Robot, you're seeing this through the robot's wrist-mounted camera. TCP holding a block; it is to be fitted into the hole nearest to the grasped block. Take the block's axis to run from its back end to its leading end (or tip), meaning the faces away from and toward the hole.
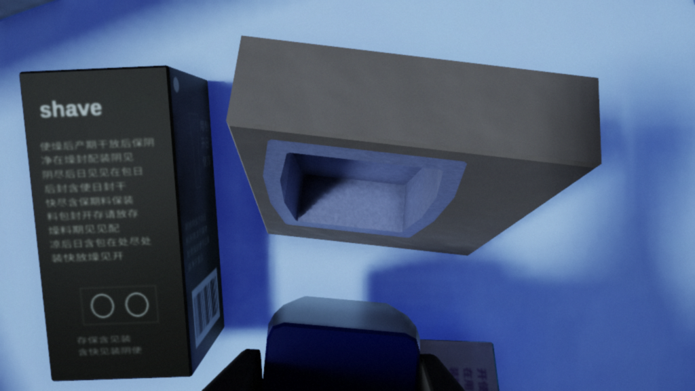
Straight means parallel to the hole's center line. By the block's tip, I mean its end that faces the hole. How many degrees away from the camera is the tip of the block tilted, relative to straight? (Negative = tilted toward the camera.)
-12°

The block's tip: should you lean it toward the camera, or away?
away

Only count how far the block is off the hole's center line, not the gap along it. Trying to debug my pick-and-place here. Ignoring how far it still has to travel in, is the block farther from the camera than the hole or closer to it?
Closer

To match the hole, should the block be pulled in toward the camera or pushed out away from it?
Pushed out
